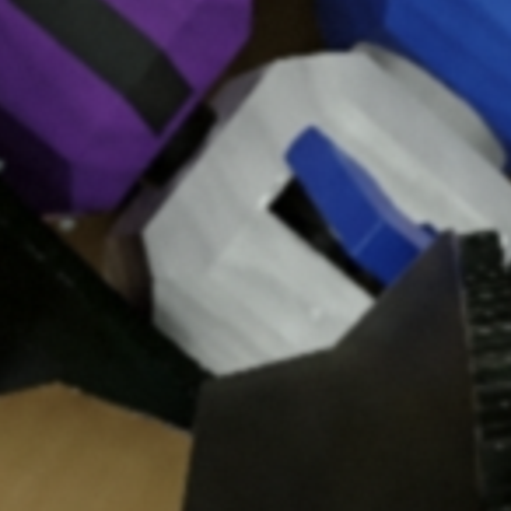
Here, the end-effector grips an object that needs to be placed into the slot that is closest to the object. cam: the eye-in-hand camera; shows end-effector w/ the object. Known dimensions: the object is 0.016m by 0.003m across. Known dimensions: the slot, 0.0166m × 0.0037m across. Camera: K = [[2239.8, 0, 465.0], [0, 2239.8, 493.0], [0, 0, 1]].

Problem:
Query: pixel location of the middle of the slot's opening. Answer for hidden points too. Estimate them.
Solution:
[359, 256]
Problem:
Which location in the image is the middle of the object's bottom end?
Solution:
[373, 199]
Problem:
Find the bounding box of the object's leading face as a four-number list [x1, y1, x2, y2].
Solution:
[281, 119, 461, 275]
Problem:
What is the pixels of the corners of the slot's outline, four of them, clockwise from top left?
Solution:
[296, 171], [449, 302], [421, 338], [267, 209]
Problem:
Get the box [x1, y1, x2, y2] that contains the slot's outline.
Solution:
[267, 171, 449, 338]
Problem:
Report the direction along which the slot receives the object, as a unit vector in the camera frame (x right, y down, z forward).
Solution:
[-0.33, -0.09, 0.94]
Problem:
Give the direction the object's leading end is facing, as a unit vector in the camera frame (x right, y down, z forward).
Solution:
[-0.27, -0.42, 0.86]
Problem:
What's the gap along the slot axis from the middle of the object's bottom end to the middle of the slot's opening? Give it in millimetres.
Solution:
31.2 mm
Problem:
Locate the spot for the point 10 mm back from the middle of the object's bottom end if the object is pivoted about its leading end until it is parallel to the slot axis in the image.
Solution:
[418, 193]
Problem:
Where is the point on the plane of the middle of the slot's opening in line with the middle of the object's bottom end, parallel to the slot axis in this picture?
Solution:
[262, 214]
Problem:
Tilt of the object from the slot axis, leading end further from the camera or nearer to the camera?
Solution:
further
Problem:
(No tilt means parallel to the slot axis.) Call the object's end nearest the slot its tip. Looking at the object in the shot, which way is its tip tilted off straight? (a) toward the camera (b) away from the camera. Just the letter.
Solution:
b
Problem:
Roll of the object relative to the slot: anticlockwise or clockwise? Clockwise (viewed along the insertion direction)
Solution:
anticlockwise
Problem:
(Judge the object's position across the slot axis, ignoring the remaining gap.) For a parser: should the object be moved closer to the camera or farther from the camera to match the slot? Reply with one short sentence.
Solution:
It should be moved farther from the camera.
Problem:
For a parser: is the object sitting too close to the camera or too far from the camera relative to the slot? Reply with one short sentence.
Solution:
It is too close to the camera.
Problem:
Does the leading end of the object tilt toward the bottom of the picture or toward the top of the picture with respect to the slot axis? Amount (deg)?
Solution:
up, 20°
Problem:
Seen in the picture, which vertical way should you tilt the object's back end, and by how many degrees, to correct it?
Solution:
Up, 20°
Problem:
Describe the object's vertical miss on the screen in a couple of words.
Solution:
Too far up
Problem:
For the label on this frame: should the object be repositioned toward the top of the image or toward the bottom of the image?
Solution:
Bottom
